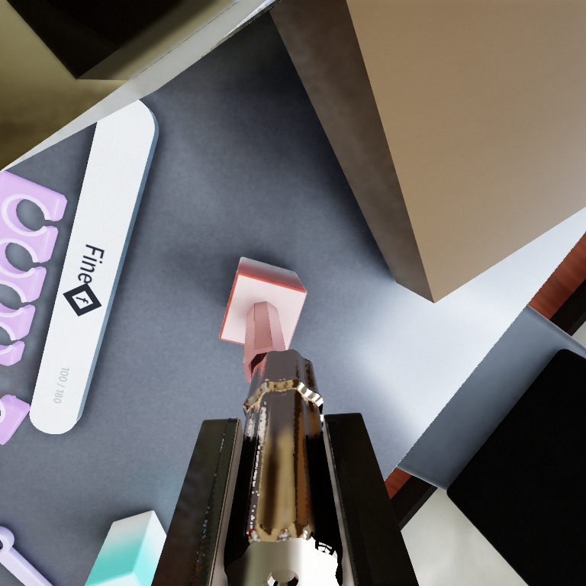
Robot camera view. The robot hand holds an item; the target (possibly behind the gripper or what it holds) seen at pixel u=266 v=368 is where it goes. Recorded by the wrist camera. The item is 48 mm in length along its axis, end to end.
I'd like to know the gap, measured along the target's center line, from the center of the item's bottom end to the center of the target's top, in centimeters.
0.45 cm

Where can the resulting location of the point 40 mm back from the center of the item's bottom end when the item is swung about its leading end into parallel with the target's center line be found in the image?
(307, 514)

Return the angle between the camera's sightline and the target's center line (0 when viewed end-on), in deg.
29°

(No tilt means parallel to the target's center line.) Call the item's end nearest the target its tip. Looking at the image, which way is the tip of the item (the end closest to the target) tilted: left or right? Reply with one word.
right

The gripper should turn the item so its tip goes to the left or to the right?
So the tip goes to the left.

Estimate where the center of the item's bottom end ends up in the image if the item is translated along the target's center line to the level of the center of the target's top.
(282, 368)

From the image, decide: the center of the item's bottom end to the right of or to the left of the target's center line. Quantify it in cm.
right, 0.46 cm

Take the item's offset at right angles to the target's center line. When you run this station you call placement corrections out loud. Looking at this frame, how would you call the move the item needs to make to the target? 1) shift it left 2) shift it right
1

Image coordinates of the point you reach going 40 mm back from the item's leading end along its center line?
(283, 520)

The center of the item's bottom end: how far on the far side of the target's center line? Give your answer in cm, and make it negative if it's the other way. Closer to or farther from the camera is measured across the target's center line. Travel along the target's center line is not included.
0.07

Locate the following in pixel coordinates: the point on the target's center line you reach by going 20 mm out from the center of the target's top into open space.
(269, 412)

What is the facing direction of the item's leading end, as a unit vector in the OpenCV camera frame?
[-0.02, -0.29, 0.96]

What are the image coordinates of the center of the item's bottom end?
(284, 376)
